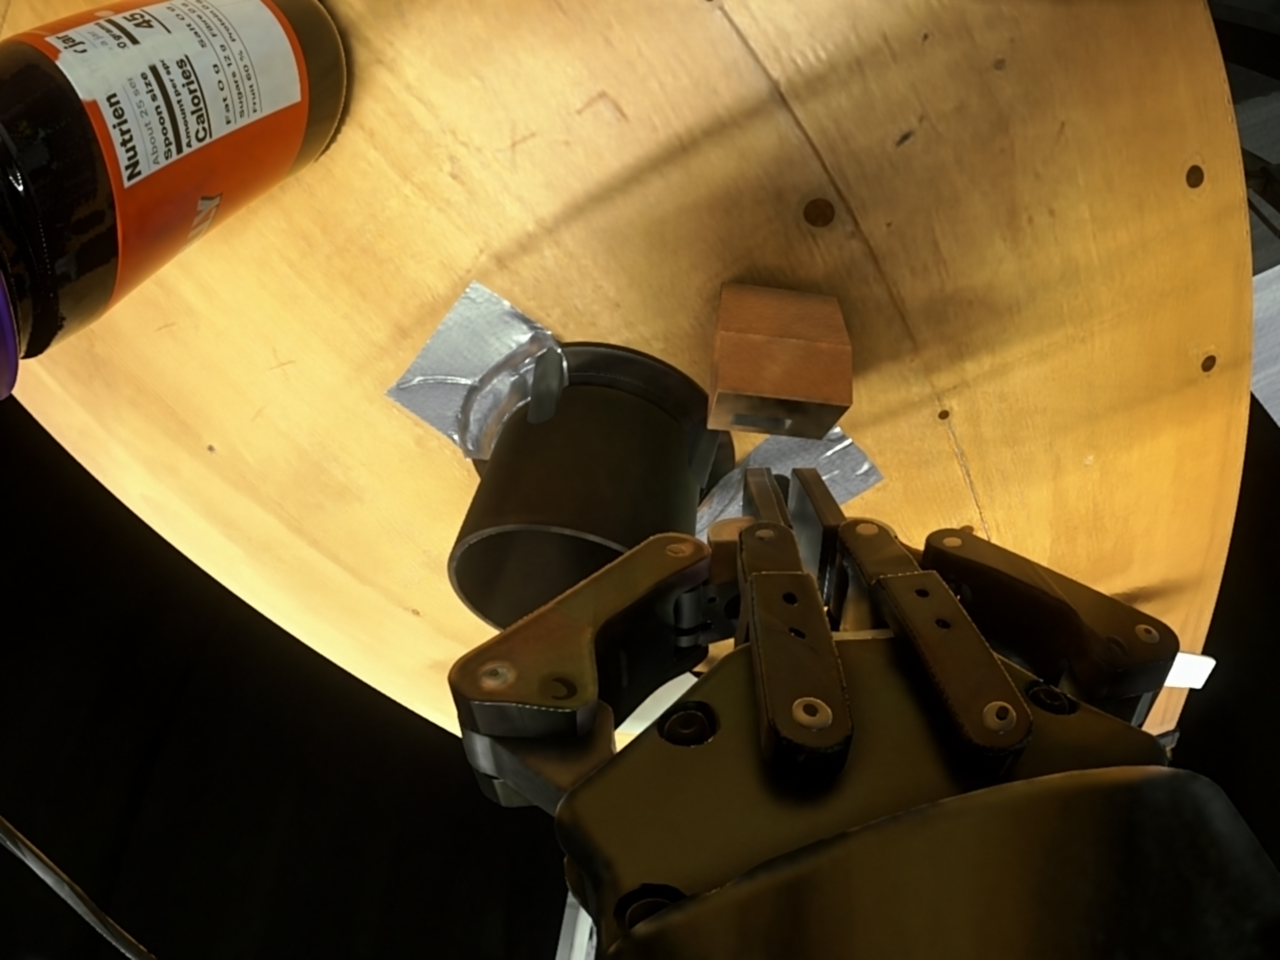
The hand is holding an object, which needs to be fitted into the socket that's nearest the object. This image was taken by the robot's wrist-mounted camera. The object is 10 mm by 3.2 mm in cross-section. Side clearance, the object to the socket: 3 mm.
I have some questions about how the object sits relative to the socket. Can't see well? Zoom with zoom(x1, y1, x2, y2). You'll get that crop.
zoom(690, 350, 860, 520)
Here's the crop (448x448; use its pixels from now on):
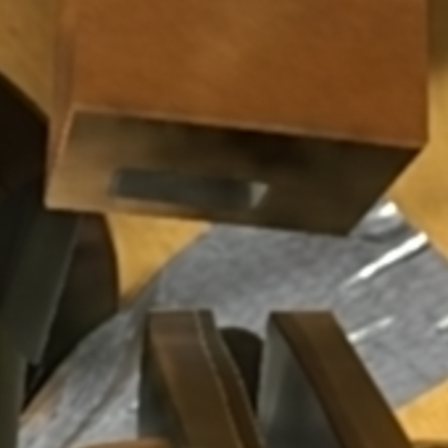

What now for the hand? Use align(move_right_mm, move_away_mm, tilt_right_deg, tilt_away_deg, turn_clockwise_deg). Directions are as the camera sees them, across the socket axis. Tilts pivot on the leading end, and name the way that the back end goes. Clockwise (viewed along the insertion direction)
align(-4.6, -5.7, -5, 1, 12)

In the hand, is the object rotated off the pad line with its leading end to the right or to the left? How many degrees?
Unclear from this view: probably between 30.0 degrees left and 6.0 degrees right. I'd look again from closer, or from another side.

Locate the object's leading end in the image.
(225, 329)

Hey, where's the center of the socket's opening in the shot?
(190, 190)

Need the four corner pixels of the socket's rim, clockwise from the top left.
(123, 169), (270, 184), (252, 210), (113, 196)

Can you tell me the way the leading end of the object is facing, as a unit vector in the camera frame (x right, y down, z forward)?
[0.01, -0.96, 0.27]

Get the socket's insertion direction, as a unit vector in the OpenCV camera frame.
[0.10, -0.97, 0.23]

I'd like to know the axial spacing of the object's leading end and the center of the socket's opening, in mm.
14.0 mm

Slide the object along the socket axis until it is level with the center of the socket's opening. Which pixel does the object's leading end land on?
(230, 209)
